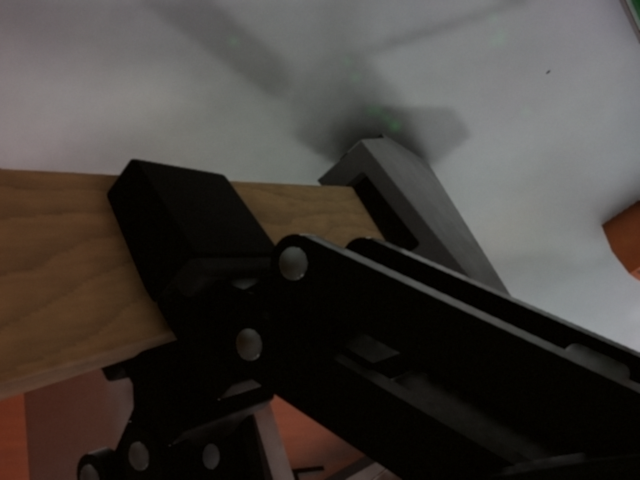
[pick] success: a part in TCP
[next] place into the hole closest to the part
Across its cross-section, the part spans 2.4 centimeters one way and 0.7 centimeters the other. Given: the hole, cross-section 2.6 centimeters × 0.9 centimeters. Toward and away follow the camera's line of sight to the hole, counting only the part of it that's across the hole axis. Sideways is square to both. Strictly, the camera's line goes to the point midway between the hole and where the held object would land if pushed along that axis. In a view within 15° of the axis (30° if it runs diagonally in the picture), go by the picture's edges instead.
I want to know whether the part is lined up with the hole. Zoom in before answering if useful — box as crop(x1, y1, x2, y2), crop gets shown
crop(270, 130, 530, 390)
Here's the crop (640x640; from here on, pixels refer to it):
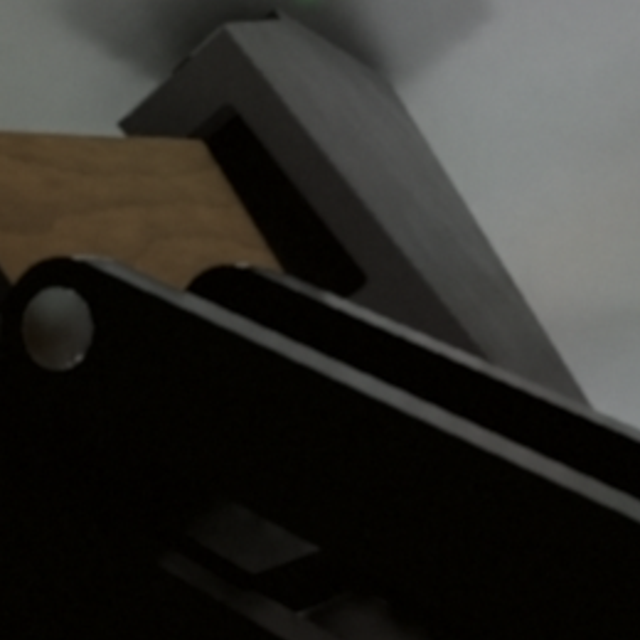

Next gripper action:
Tilt the part's tail end 7 degrees down in the image, pivoting on its leading end. Roll it 4 degrees counterclockwise, as seen from its tail end. Shift the part 1.9 mm up in the image and 0.8 mm toward the camera. Then push it straight in.

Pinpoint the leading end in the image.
(234, 249)

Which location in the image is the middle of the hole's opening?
(269, 213)

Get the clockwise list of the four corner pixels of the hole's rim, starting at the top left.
(172, 149), (228, 99), (371, 281), (311, 327)

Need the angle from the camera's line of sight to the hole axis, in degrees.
20 degrees

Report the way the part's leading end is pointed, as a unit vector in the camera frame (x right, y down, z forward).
[0.46, -0.06, 0.89]

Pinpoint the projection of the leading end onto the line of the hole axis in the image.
(233, 230)

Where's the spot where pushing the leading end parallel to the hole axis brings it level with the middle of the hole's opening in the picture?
(270, 231)
